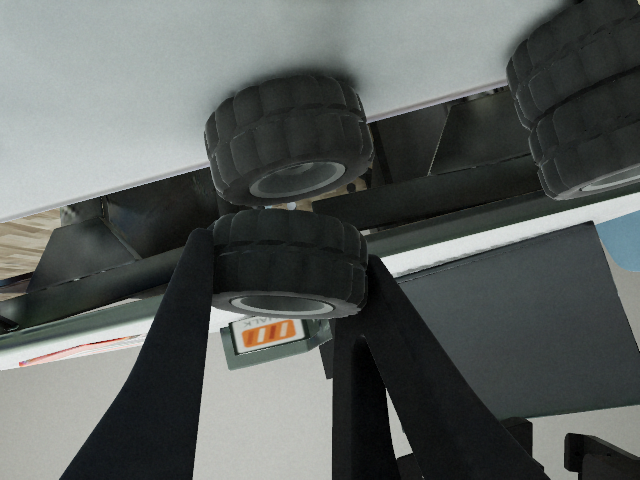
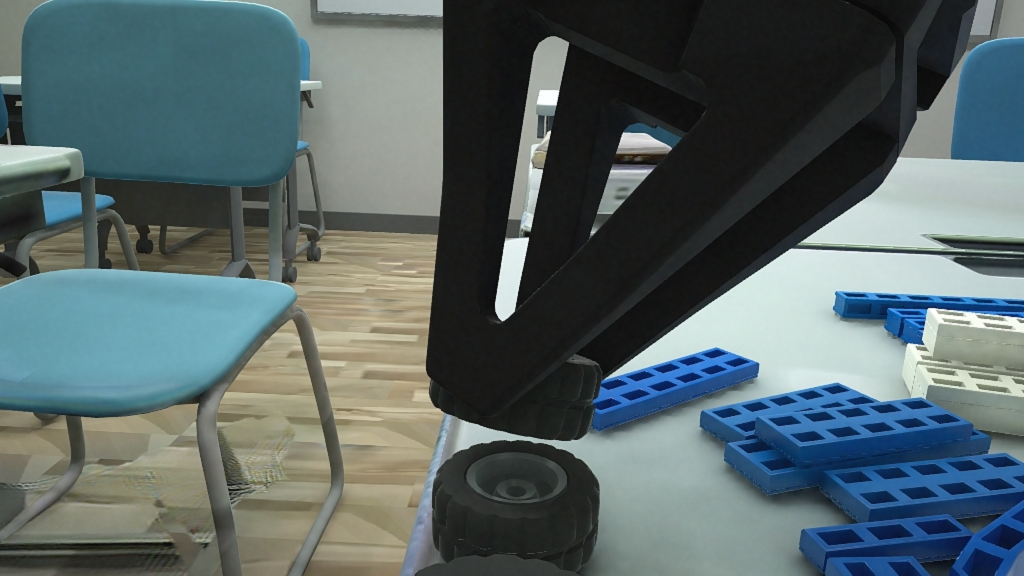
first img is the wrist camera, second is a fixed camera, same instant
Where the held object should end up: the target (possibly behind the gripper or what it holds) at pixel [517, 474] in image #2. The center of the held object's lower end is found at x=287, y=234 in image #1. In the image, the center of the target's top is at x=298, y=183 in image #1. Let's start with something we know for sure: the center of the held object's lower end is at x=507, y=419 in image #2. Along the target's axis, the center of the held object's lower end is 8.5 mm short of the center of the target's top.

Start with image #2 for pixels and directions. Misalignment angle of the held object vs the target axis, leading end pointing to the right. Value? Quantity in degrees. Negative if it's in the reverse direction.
-10.5

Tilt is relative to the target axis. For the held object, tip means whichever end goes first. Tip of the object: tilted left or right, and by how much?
Left by 10.5°

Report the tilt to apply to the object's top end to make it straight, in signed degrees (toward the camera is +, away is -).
+15.4°

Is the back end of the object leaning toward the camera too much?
No

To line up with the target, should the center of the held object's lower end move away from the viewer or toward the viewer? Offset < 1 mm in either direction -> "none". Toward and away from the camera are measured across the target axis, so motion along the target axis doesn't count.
toward

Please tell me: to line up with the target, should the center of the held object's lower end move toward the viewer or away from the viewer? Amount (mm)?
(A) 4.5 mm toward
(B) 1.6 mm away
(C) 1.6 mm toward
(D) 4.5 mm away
A

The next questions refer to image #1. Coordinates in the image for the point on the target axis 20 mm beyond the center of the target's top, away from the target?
x=324, y=288

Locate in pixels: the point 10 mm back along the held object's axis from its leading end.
x=283, y=286

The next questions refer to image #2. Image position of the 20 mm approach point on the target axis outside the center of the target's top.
x=521, y=370

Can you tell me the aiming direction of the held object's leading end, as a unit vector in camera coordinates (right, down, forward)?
[-0.22, 0.98, 0.01]

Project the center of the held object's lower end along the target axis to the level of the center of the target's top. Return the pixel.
x=505, y=461

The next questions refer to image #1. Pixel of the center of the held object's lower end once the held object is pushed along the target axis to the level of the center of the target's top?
x=277, y=192
